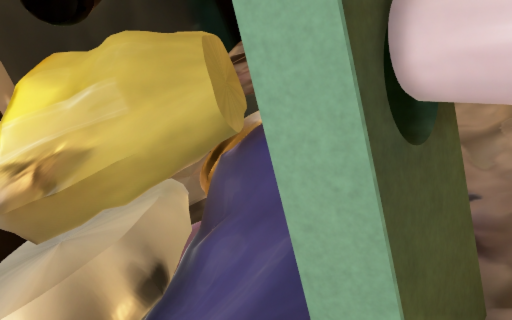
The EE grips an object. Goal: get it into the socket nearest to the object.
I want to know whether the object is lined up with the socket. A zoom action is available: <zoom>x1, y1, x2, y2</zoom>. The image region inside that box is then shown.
<zoom>272, 0, 512, 240</zoom>
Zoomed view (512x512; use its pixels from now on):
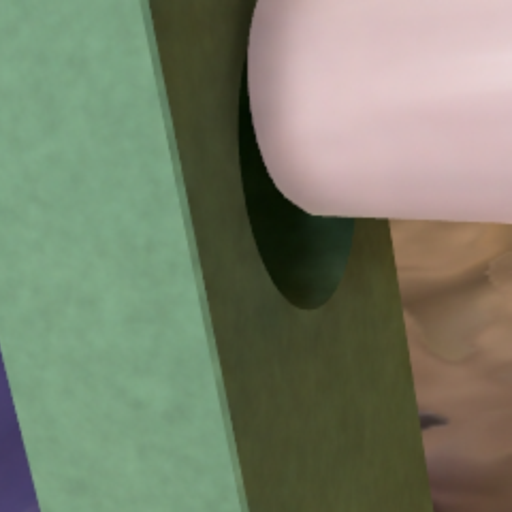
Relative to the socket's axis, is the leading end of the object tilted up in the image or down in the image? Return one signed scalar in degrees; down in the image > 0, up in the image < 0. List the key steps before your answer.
Leading end at [295, 90]
20 mm back along its center line: [467, 66]
If it were straight, that would be at [467, 64]
The difference has a component of 1.7 px down in the image
At about 9.13 px/mm, that's 1.7 / 9.13 = 0.2 mm
Its back end leans asin(0.2 / 20) = 1° that way, so its leading end points up in the image
So: -1
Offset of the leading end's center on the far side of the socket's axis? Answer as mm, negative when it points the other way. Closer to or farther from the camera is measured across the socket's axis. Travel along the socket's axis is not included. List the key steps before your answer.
Leading end at [295, 90], socket at [303, 156]
Gap along the axis ≈ 0.3 mm
Pushed straight in, it lands at [292, 90]
Its miss has a component of 3.7 px toward the camera
Scale that way ≈ 3.1 px/mm
Offset = 3.7 / 3.1 = 1.2 mm
So: -1.2
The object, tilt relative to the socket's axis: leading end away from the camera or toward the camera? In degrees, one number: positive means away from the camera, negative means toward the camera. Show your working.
If it were straight, the object would be seen about 69° from end-on
It's seen about 68° from end-on
Its back end leans 69 - 68 = 1° toward the camera, so its leading end points away from the camera
So: 1
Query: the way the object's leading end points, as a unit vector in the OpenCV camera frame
[-0.81, 0.02, 0.59]
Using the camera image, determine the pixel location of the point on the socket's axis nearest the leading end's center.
[305, 155]
